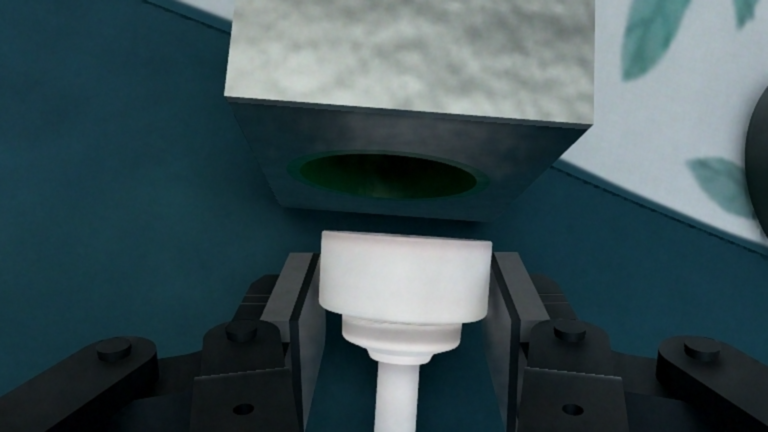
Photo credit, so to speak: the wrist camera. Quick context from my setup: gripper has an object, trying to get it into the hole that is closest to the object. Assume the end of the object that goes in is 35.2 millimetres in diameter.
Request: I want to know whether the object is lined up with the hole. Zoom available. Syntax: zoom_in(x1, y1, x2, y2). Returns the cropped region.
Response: zoom_in(230, 52, 610, 432)
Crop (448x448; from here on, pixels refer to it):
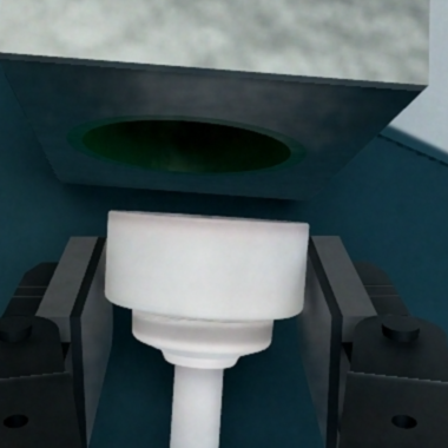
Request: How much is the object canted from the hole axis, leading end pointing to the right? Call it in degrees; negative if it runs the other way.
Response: 0
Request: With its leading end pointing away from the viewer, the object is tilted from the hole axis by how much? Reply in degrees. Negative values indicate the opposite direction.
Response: -11
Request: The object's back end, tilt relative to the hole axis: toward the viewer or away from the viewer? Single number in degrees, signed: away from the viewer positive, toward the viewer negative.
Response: 11
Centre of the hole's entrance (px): (186, 149)
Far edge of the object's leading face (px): (207, 214)
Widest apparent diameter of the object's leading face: 201 px
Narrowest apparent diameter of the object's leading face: 3 px
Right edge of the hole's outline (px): (290, 156)
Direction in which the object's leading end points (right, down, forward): [0.06, -1.00, 0.01]
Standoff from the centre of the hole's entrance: 11.9 mm
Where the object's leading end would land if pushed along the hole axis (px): (212, 150)
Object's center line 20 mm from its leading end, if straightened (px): (201, 331)
